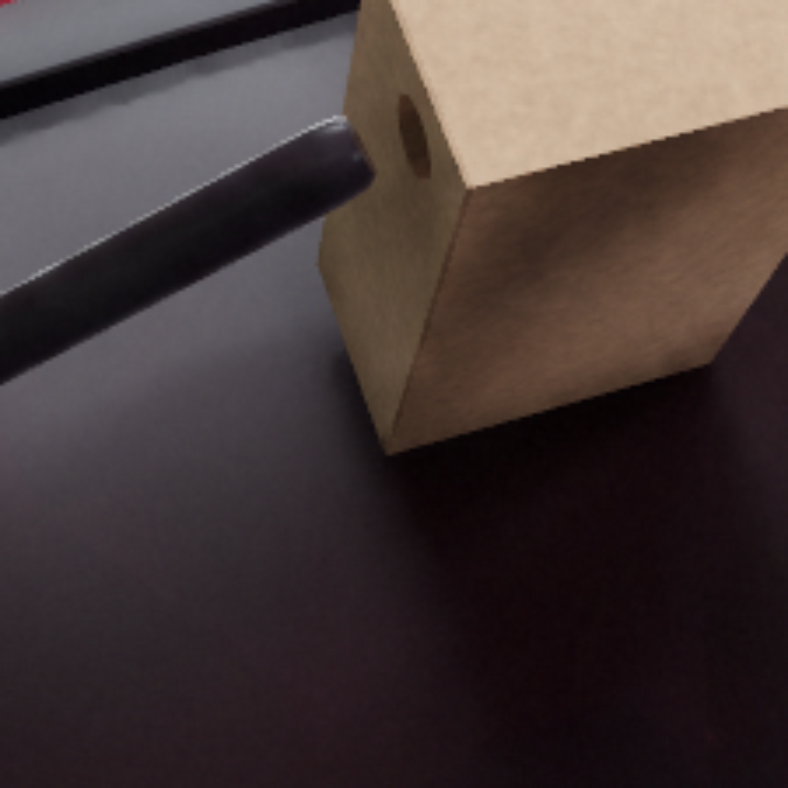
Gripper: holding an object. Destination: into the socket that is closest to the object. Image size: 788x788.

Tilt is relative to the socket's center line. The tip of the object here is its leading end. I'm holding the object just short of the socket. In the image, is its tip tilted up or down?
Up
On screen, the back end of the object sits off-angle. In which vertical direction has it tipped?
Down
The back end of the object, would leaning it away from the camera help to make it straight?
No
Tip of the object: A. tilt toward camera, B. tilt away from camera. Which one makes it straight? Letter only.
B
